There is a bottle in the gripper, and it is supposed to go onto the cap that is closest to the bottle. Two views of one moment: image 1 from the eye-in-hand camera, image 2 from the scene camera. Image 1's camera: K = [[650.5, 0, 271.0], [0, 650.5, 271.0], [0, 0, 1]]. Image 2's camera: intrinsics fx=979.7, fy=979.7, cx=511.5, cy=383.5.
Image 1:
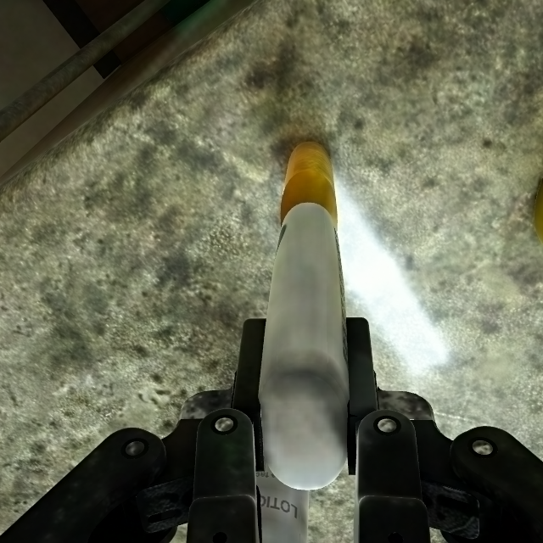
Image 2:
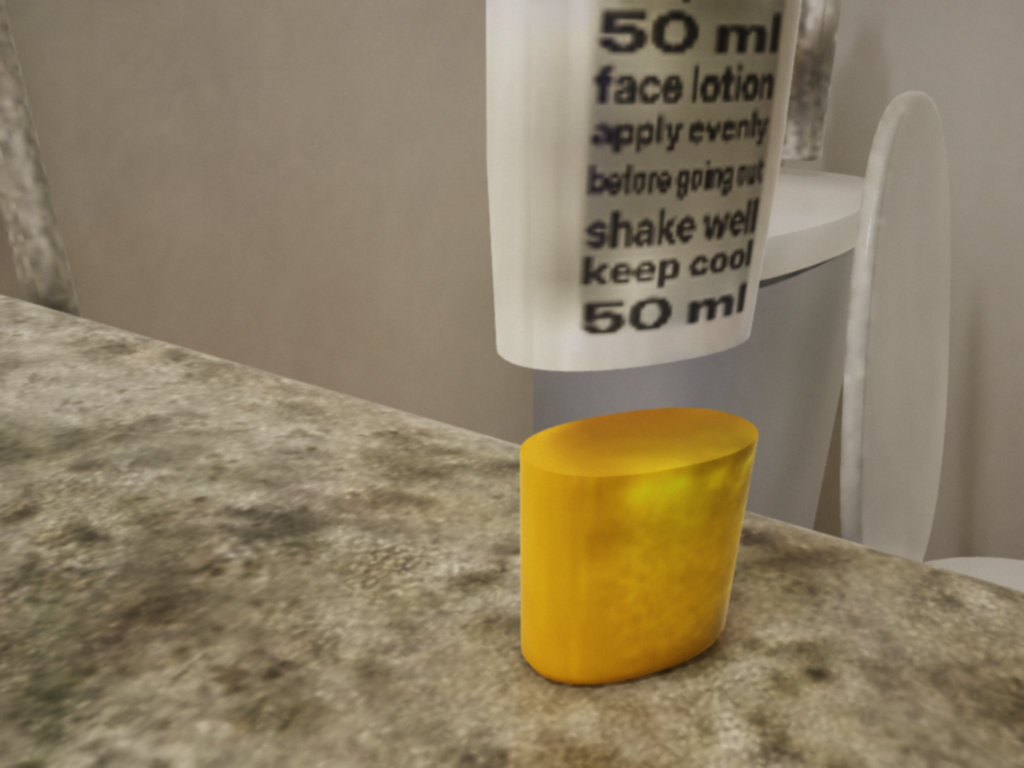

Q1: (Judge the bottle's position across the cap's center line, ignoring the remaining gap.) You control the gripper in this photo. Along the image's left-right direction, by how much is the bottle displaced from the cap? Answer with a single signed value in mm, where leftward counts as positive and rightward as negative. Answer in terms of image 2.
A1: +3.4 mm
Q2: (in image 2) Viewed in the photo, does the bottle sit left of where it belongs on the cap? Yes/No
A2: Yes
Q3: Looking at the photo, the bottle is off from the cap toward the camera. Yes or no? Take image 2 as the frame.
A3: Yes
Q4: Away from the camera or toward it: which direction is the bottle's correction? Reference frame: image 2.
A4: Away from the camera.
